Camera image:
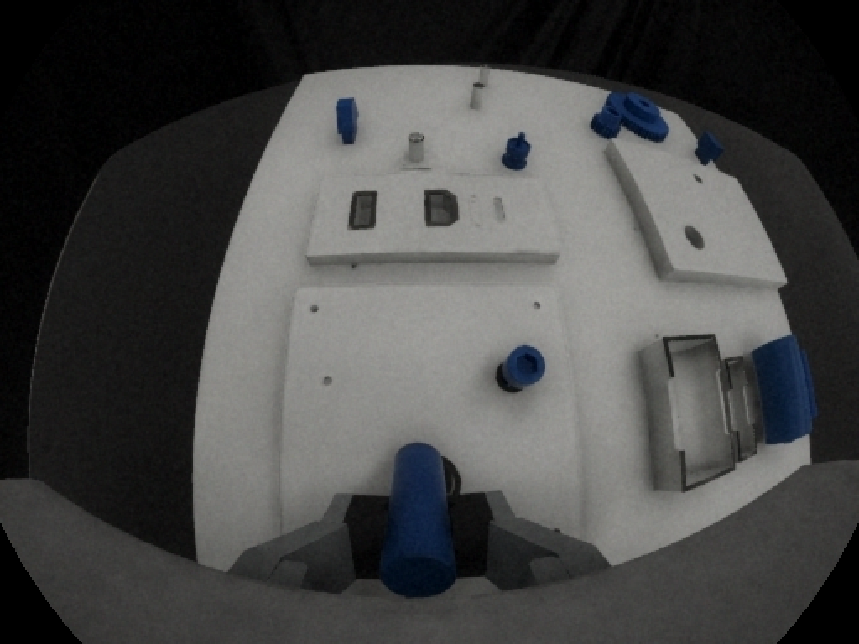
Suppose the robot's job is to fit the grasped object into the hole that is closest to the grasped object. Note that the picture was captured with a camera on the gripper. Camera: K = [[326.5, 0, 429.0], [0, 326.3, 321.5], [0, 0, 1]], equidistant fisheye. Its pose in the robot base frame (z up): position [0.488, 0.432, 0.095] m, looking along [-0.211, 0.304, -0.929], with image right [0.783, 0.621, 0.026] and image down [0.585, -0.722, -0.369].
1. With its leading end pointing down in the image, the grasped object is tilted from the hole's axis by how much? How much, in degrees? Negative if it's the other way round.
-28
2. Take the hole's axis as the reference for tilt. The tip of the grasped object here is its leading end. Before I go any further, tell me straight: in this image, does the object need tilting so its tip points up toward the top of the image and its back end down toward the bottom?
No
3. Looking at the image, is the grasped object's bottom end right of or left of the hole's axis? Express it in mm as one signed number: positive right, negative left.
-4
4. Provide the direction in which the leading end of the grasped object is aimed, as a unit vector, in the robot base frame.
[-0.30, 0.37, -0.88]
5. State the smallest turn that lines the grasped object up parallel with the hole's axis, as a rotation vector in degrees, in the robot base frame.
[-22, -18, 0]
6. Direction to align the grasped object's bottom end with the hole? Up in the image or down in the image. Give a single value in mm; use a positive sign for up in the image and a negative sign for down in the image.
-8
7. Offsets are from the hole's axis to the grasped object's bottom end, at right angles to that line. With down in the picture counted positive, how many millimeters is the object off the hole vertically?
-8 mm
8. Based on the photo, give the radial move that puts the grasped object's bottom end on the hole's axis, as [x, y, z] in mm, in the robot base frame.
[8.3, -3.9, 0.0]
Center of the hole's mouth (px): (429, 484)
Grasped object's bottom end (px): (418, 462)
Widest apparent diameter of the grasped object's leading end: 48 px
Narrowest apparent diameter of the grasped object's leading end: 40 px
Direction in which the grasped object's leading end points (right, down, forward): [-0.03, -0.12, 0.99]
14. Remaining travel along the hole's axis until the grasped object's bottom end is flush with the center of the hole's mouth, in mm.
Can't tell exactly from nearly end-on: about 0 to 8 mm. A side view would help.
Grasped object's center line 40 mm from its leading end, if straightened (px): (416, 471)
